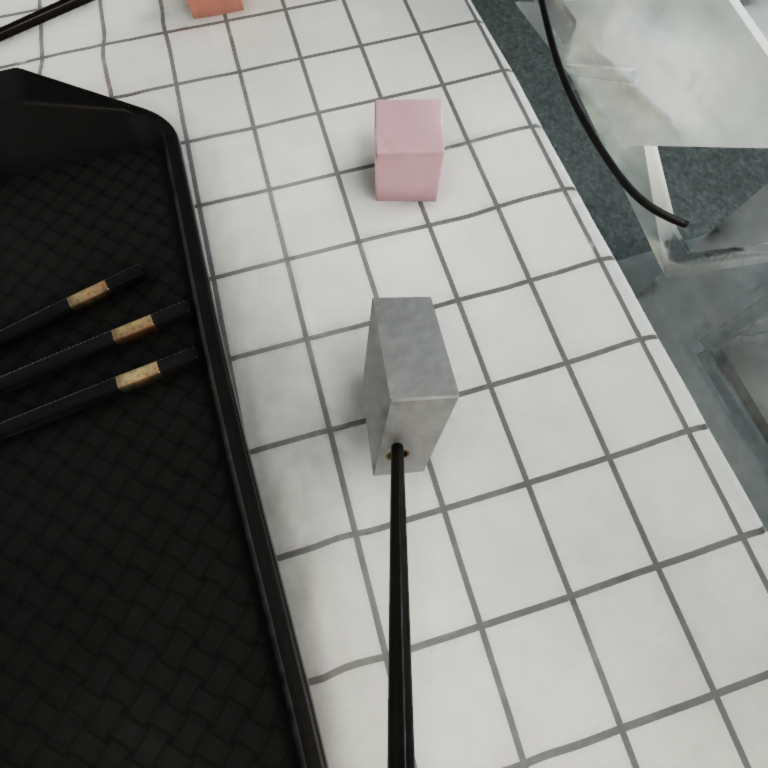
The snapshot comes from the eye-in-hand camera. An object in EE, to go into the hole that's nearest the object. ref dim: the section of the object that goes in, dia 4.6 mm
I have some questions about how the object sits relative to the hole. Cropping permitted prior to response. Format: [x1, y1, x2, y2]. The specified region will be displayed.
[330, 410, 460, 540]
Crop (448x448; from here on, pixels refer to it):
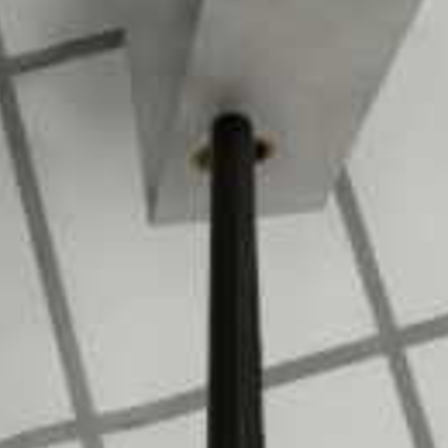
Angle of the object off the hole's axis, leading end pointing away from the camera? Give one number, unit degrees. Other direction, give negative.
5
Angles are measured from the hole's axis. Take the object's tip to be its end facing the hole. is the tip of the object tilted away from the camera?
yes
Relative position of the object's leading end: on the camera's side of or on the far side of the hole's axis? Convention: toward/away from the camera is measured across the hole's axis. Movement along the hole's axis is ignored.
Camera's side
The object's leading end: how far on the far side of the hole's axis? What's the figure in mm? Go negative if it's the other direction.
-9.2
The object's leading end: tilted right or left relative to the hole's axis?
Right
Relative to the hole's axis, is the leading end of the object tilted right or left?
Right
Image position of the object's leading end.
[231, 119]
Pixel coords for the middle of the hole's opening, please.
[233, 155]
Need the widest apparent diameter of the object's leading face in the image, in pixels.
43 px
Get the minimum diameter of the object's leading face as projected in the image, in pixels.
21 px
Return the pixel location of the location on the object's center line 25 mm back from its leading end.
[235, 380]
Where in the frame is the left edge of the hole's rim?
[199, 161]
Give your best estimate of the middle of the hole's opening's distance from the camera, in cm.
14.3 cm
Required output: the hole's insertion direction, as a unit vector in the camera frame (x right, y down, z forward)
[-0.14, -0.82, 0.56]
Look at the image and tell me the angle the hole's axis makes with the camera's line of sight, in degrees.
66°
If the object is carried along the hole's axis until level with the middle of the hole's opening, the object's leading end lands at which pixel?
[231, 115]
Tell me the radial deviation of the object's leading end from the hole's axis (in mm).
9.2 mm
